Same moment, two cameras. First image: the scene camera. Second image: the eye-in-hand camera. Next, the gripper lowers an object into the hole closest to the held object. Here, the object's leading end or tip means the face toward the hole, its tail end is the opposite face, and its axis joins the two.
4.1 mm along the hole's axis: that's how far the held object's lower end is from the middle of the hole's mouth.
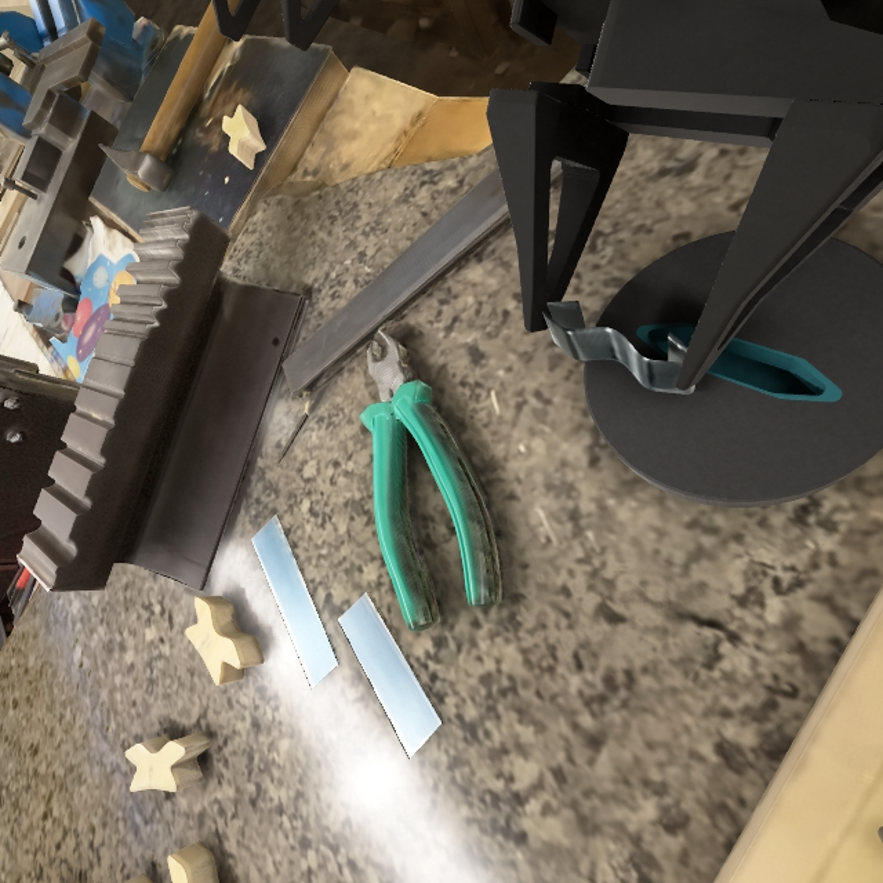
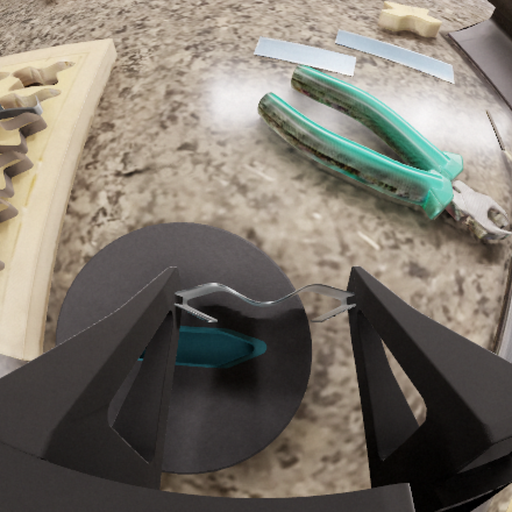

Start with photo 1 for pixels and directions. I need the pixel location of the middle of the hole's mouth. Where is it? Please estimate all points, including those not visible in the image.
[729, 358]
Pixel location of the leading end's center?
[618, 360]
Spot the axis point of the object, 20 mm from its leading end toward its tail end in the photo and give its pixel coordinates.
[613, 334]
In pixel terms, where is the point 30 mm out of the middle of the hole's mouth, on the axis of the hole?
[729, 322]
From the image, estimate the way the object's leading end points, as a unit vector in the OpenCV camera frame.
[0.40, 0.34, 0.85]
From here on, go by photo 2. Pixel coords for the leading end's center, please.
[264, 306]
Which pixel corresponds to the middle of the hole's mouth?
[173, 344]
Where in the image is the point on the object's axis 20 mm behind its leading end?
[264, 304]
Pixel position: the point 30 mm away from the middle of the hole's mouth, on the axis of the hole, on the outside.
[152, 337]
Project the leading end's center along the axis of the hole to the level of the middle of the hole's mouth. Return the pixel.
[263, 308]
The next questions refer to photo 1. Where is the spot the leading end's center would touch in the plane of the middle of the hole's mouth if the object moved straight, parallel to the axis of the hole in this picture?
[620, 364]
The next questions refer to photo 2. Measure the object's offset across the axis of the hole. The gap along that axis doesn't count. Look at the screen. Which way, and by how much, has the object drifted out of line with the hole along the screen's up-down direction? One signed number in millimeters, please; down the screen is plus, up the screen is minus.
-16.1 mm
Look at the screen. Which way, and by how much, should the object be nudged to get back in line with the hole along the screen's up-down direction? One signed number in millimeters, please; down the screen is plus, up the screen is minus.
+16.1 mm
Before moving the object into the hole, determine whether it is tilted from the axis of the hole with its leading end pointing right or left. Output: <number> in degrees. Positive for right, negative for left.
2
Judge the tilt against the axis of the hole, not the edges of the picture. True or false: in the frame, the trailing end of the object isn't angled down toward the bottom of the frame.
False
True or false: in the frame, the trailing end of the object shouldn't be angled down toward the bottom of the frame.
True
